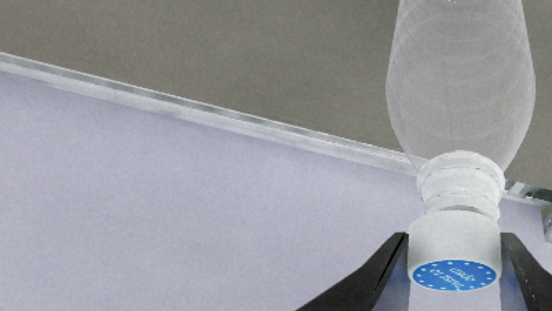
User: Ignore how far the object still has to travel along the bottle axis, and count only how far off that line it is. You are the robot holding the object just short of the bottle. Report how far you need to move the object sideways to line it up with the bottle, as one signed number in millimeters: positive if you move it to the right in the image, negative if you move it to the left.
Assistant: +2.0 mm
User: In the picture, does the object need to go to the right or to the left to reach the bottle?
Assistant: It needs to go to the right.
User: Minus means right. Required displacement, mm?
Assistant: -2.0 mm
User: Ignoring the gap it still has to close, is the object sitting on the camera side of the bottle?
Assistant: Yes
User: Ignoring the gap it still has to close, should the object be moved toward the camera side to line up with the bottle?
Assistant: No
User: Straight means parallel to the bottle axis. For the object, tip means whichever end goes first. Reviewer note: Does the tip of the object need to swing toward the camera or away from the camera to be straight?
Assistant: The tip needs to swing 8.1° away from the camera.
